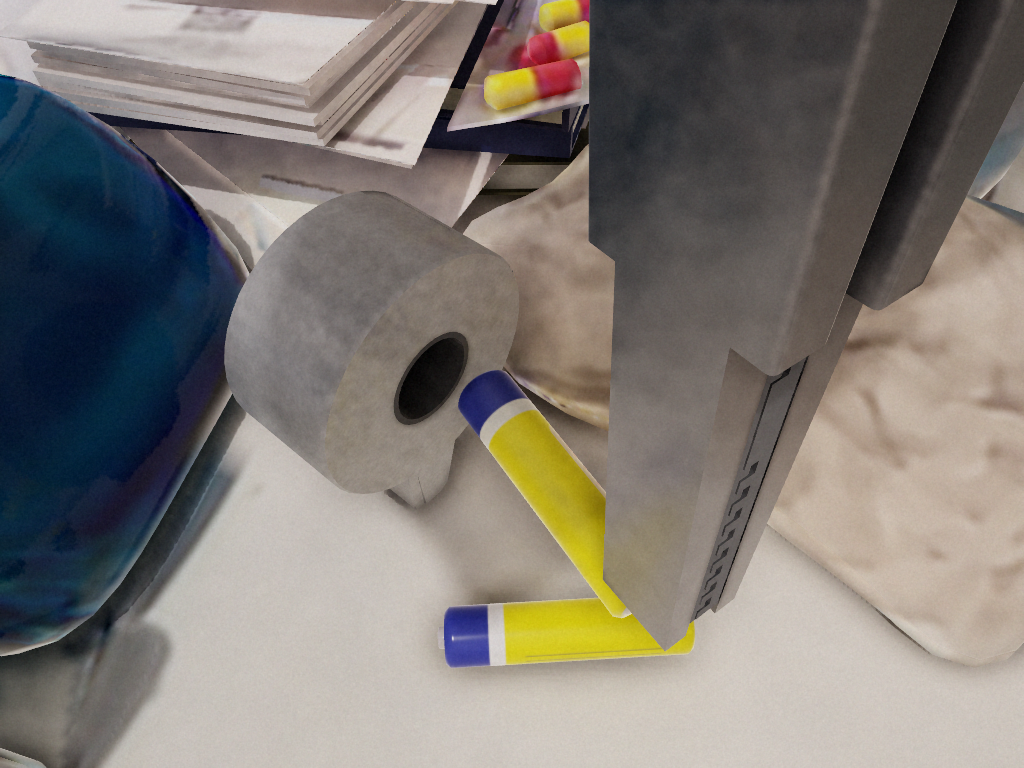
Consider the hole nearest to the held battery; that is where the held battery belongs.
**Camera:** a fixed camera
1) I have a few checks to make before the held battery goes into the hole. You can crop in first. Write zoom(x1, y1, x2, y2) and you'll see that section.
zoom(360, 140, 780, 560)
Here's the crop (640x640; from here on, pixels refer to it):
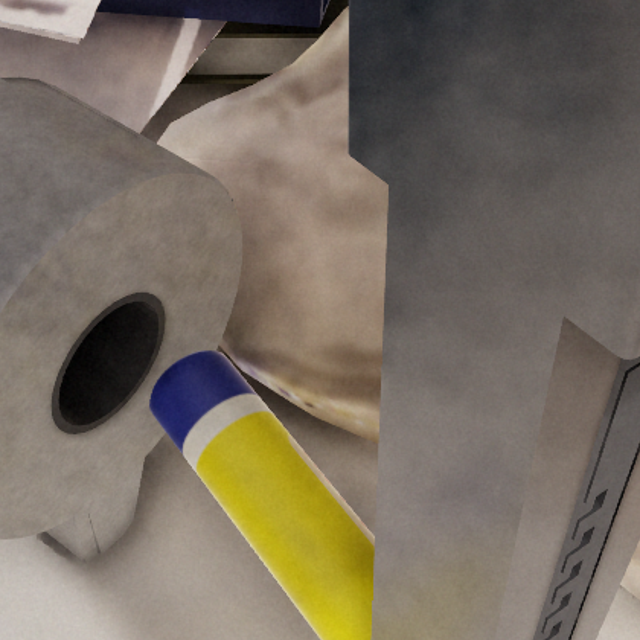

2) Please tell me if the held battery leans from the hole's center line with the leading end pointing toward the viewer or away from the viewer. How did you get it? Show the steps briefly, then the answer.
If it were straight, the held battery would be seen about 65° from end-on
It's seen about 59° from end-on
Its tail end leans 65 - 59 = 6° toward the viewer, so its leading end points away from the viewer
Final answer: Away

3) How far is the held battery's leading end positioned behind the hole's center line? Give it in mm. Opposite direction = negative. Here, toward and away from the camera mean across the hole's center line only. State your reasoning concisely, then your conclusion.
Leading end at [179, 372], hole at [110, 364]
Gap along the axis ≈ 6.7 mm
Pushed straight in, it lands at [135, 342]
Its miss has a component of 7.9 px away from the viewer
Scale that way ≈ 4.22 px/mm
Offset = 7.9 / 4.22 = 1.9 mm
Final answer: 1.9

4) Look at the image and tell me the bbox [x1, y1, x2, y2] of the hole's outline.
[59, 301, 158, 425]

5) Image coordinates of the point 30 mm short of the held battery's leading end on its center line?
[342, 580]

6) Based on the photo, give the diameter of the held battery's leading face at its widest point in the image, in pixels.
83 px

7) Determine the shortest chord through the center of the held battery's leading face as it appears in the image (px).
42 px

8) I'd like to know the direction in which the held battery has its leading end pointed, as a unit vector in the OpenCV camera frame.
[-0.55, -0.68, 0.48]

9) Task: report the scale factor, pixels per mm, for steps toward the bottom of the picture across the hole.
9.0

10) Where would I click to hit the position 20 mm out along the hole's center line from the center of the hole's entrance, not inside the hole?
[249, 460]

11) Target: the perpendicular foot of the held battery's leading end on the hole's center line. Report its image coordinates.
[155, 395]
